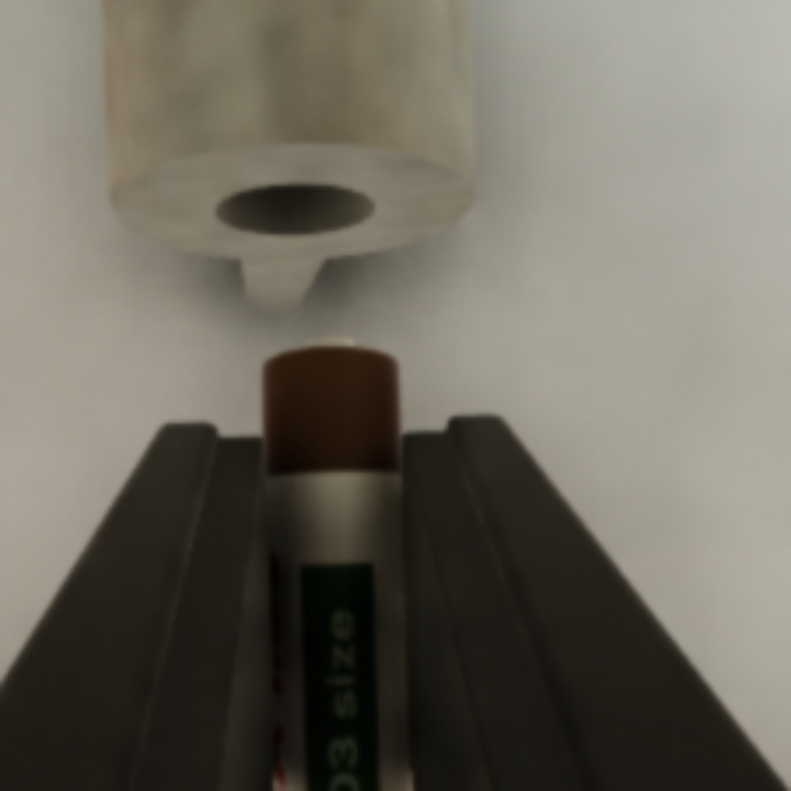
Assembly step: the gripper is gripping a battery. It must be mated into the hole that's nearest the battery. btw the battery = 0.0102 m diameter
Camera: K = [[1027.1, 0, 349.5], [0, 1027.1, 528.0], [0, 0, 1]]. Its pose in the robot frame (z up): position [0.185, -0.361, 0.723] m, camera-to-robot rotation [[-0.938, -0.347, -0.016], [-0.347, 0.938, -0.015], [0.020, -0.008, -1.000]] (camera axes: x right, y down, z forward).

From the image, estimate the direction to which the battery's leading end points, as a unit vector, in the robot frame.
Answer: [0.37, -0.93, -0.02]
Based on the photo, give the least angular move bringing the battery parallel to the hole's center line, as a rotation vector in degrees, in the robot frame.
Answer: [-1, 0, 1]
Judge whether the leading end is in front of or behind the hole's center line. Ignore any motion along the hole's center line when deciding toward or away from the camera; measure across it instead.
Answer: in front
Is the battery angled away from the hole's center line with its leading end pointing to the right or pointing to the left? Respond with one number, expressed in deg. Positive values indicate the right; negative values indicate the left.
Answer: 0.8
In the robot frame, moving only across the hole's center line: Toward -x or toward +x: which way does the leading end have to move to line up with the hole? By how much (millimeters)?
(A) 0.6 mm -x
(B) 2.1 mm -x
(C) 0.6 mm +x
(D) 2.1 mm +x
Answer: D
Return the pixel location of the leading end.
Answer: (329,340)
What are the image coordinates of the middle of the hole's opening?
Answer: (295,211)
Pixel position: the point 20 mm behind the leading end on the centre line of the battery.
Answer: (337,615)
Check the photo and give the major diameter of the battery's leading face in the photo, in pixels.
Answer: 130
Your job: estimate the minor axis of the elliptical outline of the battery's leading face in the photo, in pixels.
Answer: 27
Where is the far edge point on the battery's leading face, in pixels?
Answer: (328,353)
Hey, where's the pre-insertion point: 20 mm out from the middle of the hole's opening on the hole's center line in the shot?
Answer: (305,452)
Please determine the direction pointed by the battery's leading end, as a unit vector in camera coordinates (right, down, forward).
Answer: [-0.03, -1.00, 0.03]
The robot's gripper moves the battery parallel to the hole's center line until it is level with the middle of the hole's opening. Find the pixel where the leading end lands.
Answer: (321,166)
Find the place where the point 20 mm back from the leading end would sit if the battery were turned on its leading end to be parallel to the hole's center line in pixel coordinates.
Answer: (341,615)
